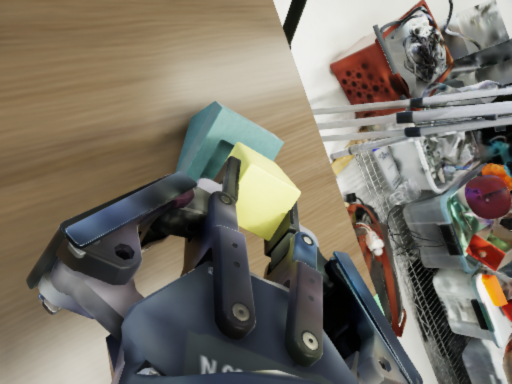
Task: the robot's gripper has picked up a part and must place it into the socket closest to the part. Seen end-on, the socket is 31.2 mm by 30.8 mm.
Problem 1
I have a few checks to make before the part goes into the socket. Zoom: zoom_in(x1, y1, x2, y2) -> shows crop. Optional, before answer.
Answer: zoom_in(160, 110, 320, 270)
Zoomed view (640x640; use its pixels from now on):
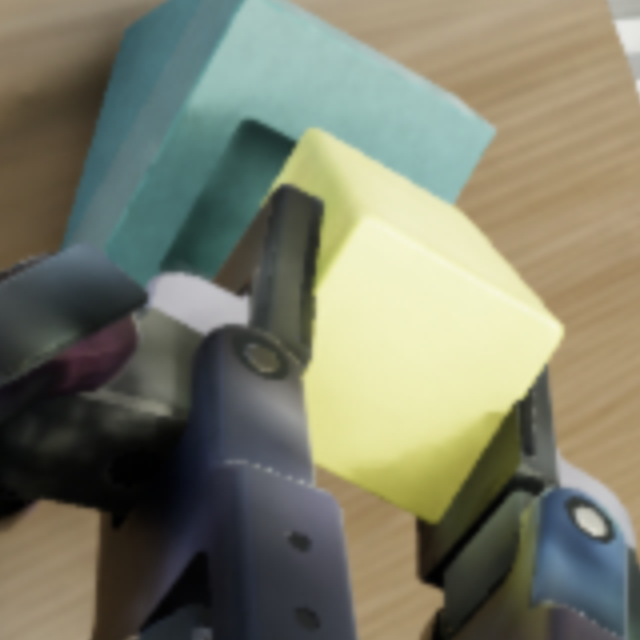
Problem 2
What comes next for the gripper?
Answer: Tilt the part's rear end 5.8 degrees to the right and 4.7 degrees toward the bottom of the picture, pivoting on its leading end. Move the part 5.3 mm to the left and 5.0 mm toward the bottom of the picture. Then slide it straight in.
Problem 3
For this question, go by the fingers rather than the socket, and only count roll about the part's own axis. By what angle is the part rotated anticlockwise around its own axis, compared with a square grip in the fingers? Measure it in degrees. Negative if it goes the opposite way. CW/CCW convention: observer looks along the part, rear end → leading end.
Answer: -0.8
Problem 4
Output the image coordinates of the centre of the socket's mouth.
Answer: (278, 234)
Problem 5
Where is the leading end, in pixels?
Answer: (341, 252)
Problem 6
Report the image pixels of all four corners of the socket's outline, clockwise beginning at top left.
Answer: (244, 113), (399, 196), (309, 347), (154, 274)
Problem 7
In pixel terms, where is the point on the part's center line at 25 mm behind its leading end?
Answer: (363, 297)
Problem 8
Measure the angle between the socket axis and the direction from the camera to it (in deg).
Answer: 21.2
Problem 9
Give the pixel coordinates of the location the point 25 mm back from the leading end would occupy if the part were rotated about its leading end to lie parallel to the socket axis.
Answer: (381, 309)
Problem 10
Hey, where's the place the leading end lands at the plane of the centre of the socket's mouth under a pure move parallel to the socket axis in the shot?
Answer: (308, 204)
